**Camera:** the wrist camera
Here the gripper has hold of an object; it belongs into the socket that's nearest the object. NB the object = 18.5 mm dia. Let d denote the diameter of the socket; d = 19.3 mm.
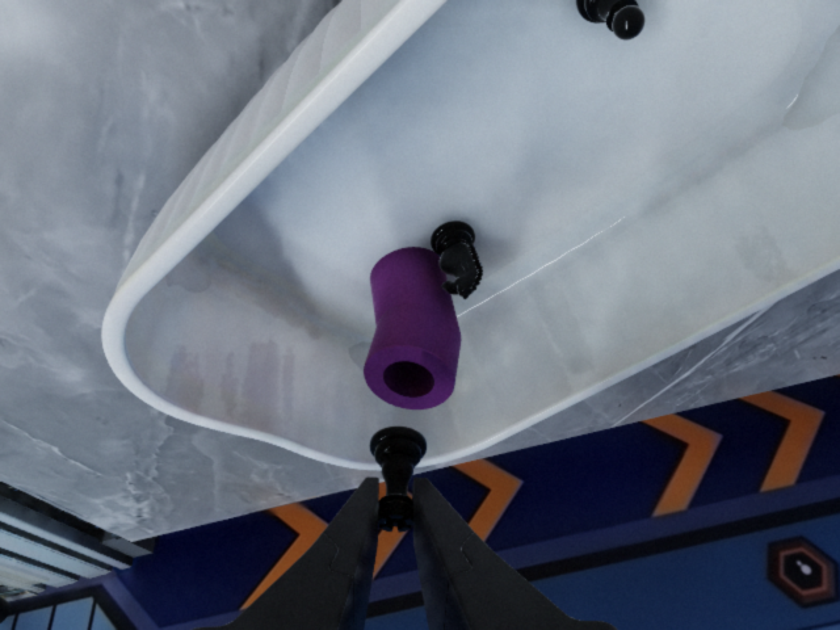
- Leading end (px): (398, 441)
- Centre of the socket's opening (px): (408, 379)
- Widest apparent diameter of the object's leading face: 57 px
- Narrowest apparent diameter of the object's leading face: 33 px
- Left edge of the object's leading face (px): (370, 438)
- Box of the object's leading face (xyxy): [370, 424, 426, 457]
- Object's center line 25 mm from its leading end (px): (396, 513)
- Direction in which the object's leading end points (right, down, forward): [0.00, -0.68, 0.73]
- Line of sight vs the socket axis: 48°
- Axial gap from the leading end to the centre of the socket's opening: 31 mm
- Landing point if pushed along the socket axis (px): (414, 371)
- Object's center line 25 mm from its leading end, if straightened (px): (382, 510)
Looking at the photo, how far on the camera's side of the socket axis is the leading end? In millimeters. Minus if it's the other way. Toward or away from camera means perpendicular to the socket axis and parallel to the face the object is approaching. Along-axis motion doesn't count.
5
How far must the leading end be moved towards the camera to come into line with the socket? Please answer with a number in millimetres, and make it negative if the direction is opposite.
-5
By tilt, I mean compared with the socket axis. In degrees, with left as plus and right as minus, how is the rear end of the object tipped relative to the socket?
-9°
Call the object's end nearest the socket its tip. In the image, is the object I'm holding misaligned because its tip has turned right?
No
